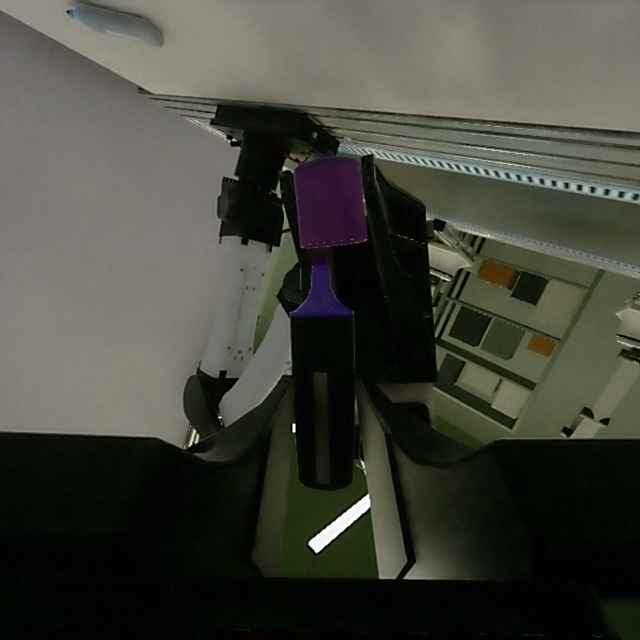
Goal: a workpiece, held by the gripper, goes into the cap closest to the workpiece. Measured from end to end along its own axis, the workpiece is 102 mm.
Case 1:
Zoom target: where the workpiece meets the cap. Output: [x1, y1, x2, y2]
[230, 180, 400, 350]
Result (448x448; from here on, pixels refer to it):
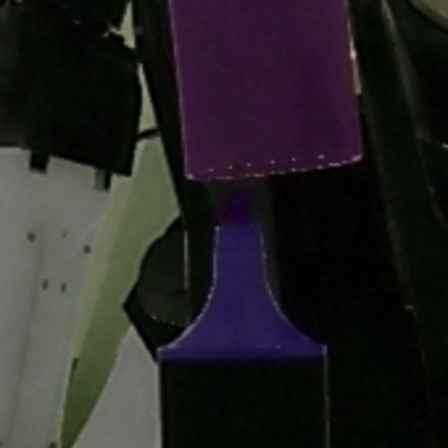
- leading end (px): (238, 185)
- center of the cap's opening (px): (274, 167)
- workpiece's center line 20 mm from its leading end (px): (241, 309)
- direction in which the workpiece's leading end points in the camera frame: [-0.02, -1.00, -0.04]
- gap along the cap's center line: 1 mm
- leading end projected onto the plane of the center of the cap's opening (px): (237, 177)
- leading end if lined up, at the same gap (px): (274, 176)
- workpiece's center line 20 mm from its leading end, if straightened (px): (251, 308)
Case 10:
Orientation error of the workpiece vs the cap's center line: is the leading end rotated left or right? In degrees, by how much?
5 degrees right
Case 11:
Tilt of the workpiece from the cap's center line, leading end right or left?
right
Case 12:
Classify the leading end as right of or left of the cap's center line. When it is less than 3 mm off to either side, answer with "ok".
left
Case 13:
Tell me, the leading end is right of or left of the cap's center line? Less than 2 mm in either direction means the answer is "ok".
left
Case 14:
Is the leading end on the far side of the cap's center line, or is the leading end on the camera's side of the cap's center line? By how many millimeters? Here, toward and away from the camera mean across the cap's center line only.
Hard to tell from this view: somewhere between 3 mm to the far side and 18 mm to the far side. A closer look or another angle would help.
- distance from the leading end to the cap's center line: 10 mm
